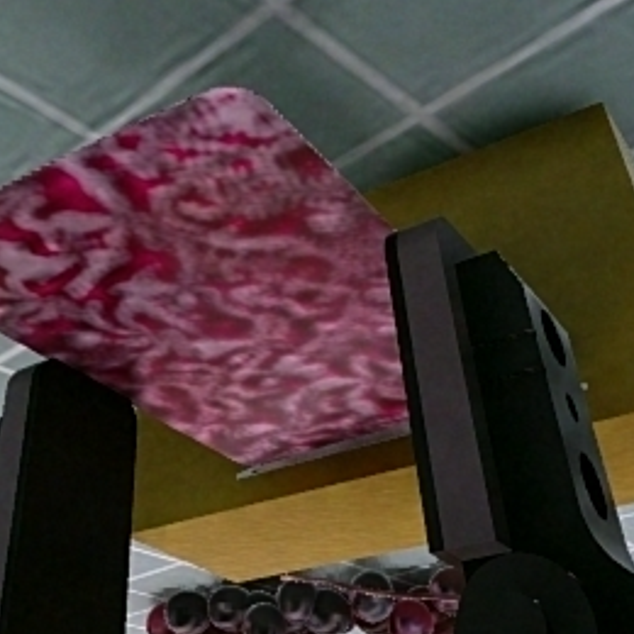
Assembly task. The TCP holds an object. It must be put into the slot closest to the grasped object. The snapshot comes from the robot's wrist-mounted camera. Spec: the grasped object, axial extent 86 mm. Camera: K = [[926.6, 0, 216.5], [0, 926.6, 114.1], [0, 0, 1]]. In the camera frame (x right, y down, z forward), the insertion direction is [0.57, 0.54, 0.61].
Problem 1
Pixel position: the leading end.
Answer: x=390, y=429
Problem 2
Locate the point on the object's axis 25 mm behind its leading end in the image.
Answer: x=313, y=375
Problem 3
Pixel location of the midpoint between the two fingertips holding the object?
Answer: x=242, y=345
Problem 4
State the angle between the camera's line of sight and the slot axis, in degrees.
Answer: 32.3
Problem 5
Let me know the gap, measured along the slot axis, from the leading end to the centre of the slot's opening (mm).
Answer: 1.5
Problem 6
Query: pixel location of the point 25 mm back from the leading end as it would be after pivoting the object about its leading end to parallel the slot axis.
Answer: x=314, y=374
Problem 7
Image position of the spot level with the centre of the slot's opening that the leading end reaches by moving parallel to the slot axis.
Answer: x=393, y=432
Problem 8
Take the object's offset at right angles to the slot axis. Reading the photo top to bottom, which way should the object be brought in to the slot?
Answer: Toward the top
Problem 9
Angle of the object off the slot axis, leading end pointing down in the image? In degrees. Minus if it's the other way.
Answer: -0.5
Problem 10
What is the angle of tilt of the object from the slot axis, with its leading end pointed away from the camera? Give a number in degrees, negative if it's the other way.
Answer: -0.1
